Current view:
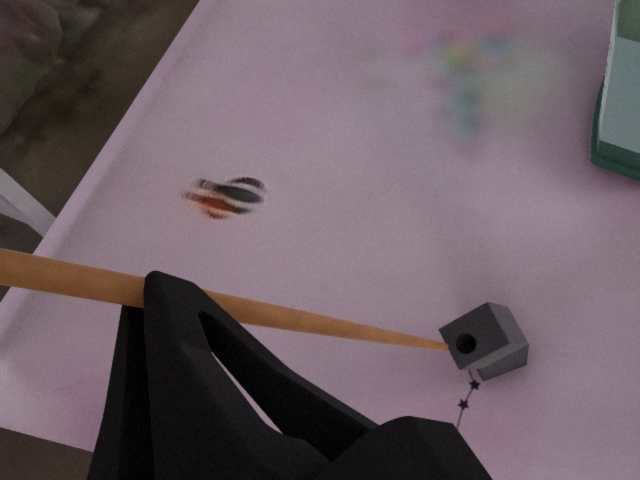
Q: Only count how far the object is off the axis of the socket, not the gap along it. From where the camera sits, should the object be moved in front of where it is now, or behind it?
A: in front

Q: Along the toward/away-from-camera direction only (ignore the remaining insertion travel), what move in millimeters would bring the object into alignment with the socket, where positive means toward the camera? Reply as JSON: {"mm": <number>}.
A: {"mm": 6}

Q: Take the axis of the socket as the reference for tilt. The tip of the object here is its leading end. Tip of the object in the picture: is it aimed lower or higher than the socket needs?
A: lower

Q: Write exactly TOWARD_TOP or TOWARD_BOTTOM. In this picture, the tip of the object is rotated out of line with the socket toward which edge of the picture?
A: TOWARD_BOTTOM

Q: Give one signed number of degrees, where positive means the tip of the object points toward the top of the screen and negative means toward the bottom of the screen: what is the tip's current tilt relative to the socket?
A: -3.2

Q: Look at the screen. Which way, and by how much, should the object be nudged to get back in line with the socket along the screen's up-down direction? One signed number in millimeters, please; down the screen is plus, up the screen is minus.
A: -2 mm

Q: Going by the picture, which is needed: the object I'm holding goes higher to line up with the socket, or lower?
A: higher
